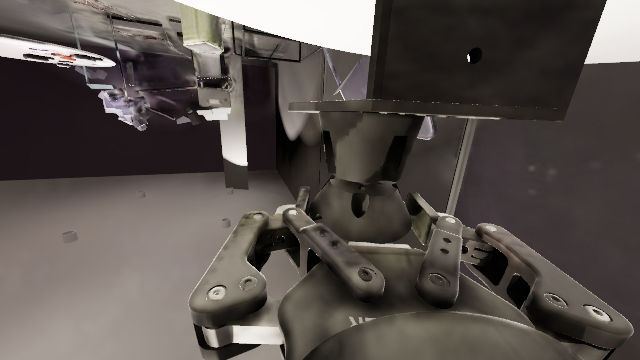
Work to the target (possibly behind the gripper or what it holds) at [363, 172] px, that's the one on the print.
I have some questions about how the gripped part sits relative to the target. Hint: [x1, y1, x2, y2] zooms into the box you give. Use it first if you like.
[290, 90, 440, 240]
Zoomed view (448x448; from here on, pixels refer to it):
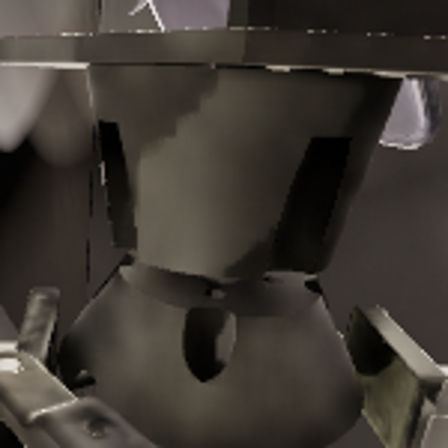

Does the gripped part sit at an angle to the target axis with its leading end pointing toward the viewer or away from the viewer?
Toward

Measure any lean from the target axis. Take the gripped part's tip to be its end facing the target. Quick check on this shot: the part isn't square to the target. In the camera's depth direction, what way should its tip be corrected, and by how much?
Away from the camera, 5.5°

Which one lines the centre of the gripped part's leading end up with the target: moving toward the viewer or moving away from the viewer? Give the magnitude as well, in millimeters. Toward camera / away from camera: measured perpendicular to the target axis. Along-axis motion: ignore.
Can't tell exactly from this view: somewhere between 9.0 mm toward and 3.0 mm away. A closer look or another angle would help.
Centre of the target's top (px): (218, 247)
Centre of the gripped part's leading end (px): (217, 272)
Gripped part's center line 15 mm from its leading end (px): (210, 328)
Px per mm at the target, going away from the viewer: 1.1
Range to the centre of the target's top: 14.2 cm
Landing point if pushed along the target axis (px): (221, 241)
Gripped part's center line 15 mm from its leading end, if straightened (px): (211, 331)
